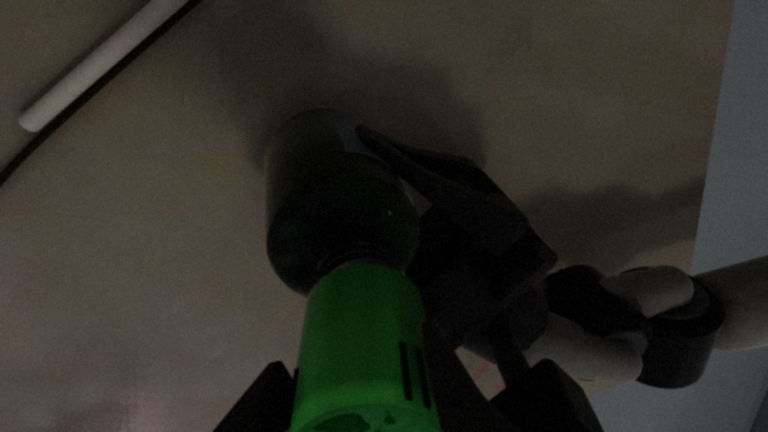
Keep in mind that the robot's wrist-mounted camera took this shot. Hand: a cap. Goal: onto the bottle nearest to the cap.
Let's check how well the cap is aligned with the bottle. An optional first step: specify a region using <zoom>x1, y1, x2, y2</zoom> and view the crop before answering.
<zoom>240, 132, 540, 432</zoom>
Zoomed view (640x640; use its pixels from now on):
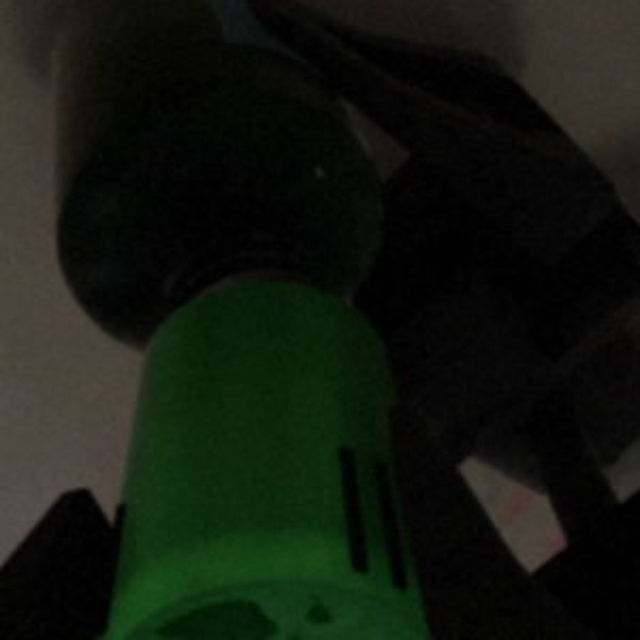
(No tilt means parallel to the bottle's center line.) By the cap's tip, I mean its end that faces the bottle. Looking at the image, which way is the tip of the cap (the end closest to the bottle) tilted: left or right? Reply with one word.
right
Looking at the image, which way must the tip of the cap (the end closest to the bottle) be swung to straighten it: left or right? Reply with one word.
left
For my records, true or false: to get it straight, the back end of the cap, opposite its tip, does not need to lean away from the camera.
False
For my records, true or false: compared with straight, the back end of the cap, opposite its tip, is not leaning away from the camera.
True
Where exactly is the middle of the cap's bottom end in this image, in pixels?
(265, 380)
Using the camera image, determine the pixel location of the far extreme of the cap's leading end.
(287, 465)
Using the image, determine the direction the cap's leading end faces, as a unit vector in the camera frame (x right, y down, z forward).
[-0.06, -0.50, 0.87]
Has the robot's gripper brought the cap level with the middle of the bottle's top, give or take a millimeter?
No
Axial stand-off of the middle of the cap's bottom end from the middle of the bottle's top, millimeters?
11 mm
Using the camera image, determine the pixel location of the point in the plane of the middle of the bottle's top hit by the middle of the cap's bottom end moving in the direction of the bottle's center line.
(251, 329)
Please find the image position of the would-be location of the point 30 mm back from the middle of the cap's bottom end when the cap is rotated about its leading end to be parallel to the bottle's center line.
(316, 561)
